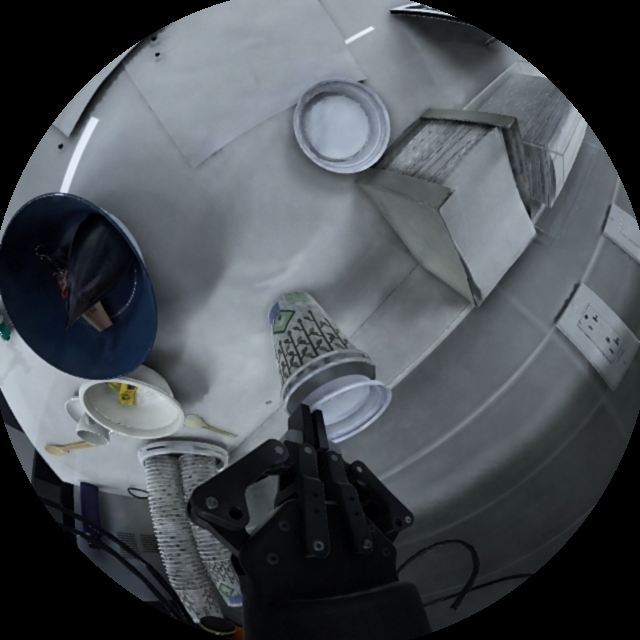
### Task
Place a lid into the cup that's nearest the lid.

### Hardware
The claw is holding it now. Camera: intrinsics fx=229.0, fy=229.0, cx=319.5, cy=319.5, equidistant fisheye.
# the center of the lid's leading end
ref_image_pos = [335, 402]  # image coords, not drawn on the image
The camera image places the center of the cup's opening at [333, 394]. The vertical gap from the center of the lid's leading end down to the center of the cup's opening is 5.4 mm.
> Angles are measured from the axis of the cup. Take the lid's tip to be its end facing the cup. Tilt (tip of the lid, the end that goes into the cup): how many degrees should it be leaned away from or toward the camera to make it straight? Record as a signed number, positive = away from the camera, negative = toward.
-4°

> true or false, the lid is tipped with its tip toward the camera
false

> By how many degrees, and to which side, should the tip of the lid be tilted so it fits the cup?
2° to the right

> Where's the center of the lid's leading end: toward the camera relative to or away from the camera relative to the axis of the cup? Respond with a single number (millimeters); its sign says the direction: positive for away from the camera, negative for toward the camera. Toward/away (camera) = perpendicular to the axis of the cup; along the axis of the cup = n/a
6.8

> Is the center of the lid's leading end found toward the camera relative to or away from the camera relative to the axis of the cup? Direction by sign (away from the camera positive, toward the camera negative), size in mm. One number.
6.8

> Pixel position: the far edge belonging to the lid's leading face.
[343, 416]

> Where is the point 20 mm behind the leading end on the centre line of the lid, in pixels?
[345, 420]

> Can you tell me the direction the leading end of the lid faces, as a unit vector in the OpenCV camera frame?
[-0.38, -0.56, 0.73]

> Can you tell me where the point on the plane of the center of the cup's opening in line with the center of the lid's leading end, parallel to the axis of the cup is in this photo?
[333, 397]

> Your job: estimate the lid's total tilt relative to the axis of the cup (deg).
4°
